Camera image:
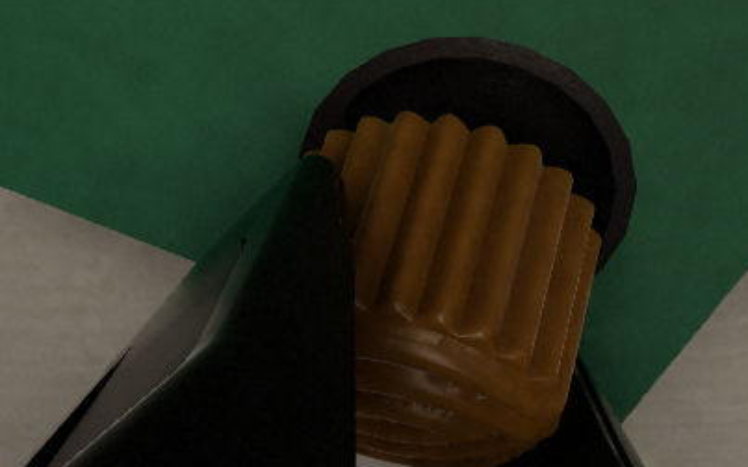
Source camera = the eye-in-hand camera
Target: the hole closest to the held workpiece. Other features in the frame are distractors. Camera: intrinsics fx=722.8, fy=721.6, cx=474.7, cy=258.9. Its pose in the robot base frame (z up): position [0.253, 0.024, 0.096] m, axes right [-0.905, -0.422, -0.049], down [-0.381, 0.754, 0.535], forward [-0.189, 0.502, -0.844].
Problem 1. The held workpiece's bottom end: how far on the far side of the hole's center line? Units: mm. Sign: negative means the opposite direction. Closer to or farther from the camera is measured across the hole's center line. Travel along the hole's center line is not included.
+0.4

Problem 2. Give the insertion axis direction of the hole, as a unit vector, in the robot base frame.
[0.00, 0.00, -1.00]

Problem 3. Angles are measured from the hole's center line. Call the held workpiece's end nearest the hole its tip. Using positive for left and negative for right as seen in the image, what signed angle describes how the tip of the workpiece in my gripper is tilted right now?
-6°

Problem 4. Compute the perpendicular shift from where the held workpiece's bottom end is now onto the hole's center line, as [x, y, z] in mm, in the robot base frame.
[-1.3, -0.9, 0.0]

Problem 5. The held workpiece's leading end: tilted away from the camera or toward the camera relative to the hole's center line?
Toward

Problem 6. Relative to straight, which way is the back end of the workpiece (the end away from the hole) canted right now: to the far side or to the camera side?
Far side

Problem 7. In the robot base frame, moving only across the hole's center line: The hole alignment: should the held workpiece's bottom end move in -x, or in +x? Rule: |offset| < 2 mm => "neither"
neither

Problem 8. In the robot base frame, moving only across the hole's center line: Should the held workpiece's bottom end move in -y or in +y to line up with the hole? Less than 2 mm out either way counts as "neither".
neither

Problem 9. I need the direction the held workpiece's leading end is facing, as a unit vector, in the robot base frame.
[0.00, -0.32, -0.95]
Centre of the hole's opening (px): (465, 194)
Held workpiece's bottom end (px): (446, 224)
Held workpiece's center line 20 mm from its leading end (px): (394, 401)
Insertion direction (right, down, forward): [0.05, -0.53, 0.84]
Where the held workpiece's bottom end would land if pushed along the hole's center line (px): (451, 196)
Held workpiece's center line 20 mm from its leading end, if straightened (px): (424, 355)
